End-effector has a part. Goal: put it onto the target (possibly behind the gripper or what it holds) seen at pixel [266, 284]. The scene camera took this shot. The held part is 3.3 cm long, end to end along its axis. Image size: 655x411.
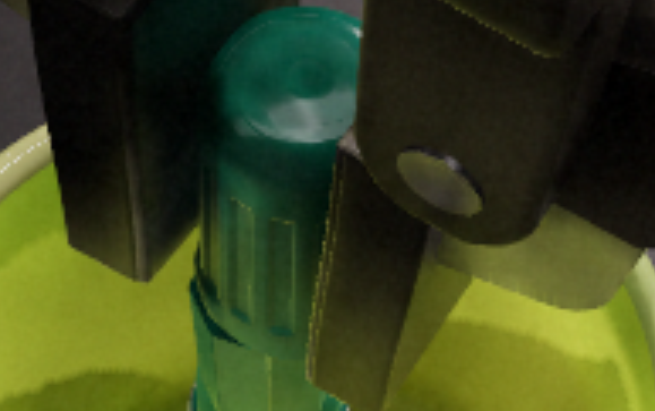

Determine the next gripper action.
Move the part 2.9 mm left. Then slide it straight on.
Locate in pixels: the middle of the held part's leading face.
[301, 270]
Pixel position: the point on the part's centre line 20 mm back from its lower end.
[304, 165]
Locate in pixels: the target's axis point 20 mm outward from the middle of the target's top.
[264, 179]
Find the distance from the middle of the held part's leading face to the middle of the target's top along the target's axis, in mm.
2.6
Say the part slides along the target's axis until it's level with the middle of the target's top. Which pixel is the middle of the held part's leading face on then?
[301, 282]
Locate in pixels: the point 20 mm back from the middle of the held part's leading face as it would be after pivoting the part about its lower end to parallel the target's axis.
[303, 162]
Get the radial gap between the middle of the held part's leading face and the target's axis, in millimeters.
2.9
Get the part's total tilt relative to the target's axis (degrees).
0.8
